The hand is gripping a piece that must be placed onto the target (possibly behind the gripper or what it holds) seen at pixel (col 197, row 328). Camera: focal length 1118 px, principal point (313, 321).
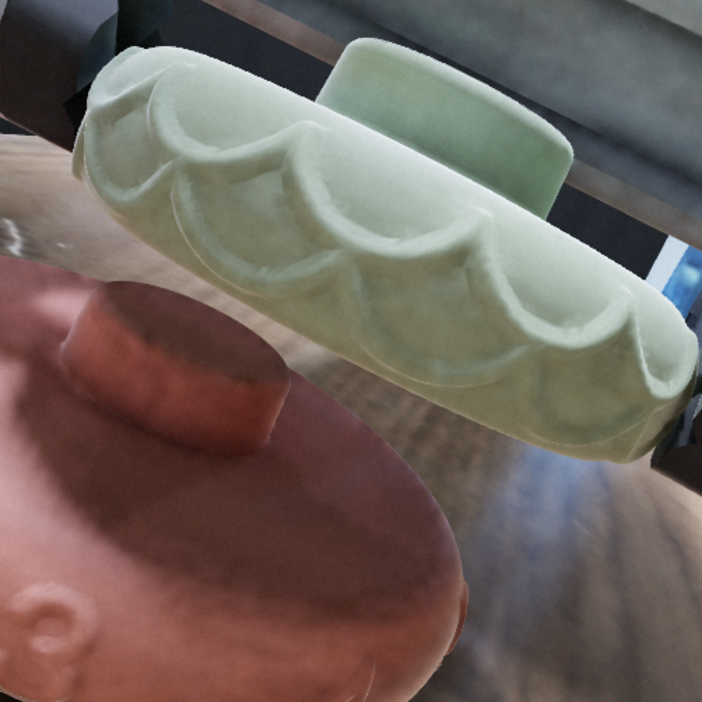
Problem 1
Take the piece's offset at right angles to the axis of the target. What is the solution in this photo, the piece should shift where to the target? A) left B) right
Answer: A
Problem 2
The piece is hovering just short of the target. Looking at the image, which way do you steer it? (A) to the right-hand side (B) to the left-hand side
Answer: B
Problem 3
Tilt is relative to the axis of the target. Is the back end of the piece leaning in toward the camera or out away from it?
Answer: away
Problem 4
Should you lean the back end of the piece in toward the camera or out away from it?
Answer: toward
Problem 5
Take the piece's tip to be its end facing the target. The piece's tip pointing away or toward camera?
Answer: toward
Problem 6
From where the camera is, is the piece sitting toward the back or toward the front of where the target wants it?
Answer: front
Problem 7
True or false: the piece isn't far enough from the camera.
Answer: True
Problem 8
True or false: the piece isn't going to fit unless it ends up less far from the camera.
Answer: False
